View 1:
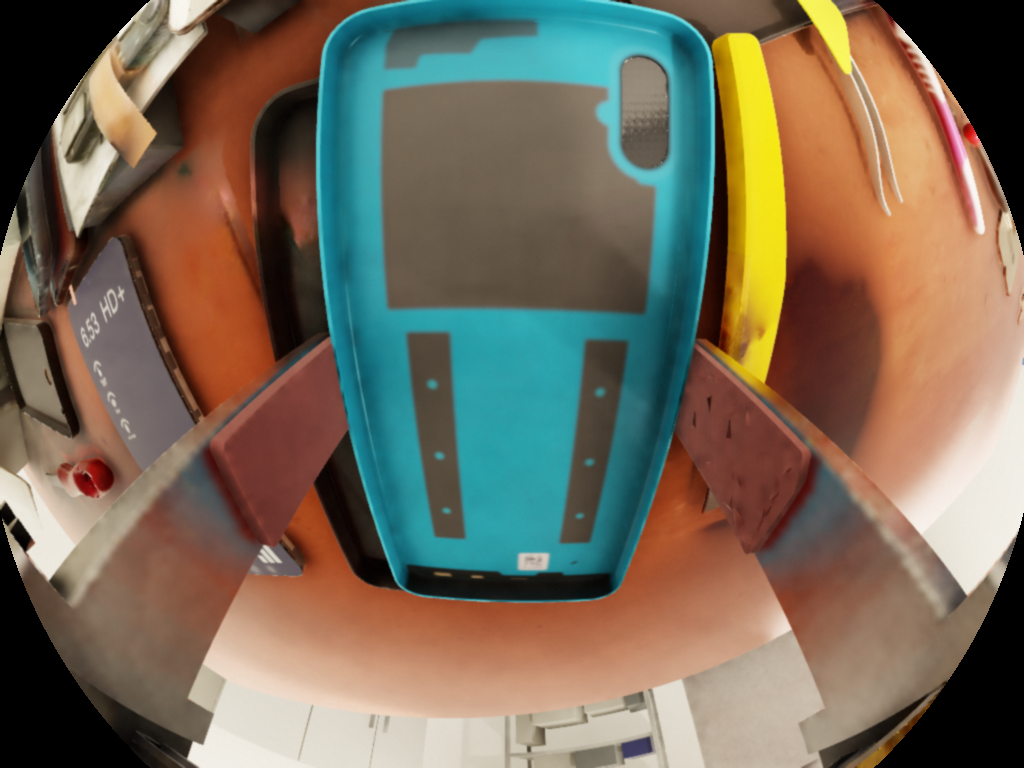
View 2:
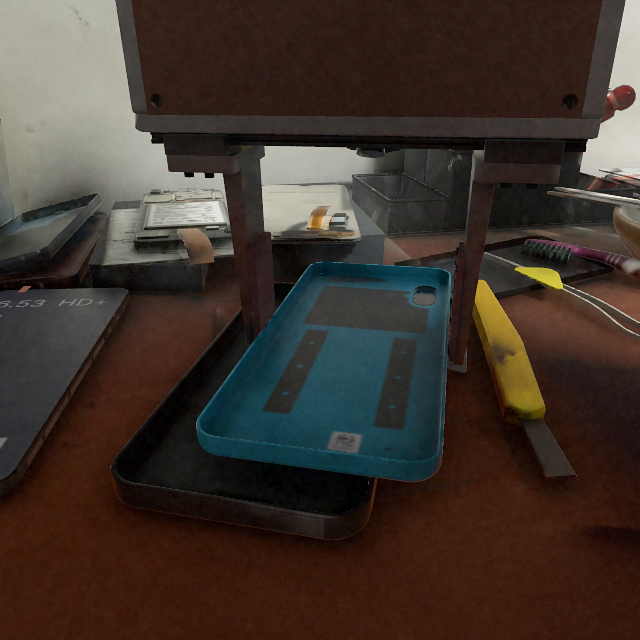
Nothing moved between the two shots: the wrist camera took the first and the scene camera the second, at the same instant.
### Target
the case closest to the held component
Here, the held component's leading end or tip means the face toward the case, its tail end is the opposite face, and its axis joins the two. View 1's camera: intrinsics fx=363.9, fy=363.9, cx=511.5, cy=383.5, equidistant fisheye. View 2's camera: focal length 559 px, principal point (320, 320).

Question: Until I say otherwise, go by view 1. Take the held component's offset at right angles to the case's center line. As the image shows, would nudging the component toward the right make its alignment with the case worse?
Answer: Yes

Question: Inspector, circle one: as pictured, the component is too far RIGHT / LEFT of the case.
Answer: Right

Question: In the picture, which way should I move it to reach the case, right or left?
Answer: left

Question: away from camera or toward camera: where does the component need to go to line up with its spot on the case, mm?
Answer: away from camera, 17 mm

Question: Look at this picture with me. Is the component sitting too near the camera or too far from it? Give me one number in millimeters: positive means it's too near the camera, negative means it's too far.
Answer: +17 mm
